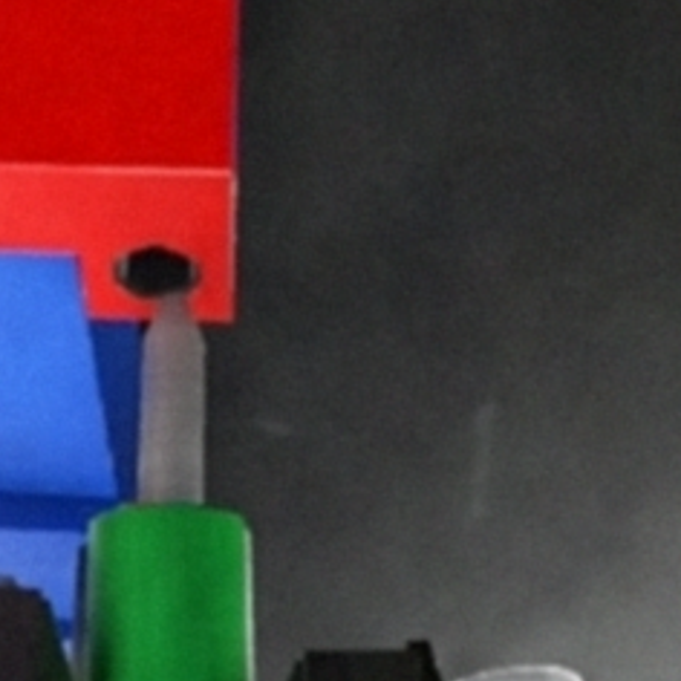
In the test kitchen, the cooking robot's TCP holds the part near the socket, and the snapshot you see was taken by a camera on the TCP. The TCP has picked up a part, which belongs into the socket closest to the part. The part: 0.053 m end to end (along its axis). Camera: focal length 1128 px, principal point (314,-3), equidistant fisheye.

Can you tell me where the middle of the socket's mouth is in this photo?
(156,275)

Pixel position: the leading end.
(174,299)

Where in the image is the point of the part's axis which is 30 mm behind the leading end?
(170,582)

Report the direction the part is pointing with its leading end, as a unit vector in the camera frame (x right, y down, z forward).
[-0.04, -0.72, 0.69]

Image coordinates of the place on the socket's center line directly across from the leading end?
(154,299)

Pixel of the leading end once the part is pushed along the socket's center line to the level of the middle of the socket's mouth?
(176,276)

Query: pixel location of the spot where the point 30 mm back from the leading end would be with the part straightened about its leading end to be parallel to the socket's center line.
(161,565)

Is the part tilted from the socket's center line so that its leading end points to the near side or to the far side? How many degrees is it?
near side, 9°

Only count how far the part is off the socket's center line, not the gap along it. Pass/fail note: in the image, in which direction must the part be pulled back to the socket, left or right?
Left

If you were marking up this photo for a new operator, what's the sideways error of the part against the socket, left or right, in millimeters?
Right, 2 mm

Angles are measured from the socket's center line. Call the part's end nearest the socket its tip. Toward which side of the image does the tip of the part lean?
Left

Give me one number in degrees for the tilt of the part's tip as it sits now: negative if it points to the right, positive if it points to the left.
+2°

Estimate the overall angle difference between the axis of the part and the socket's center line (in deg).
9°
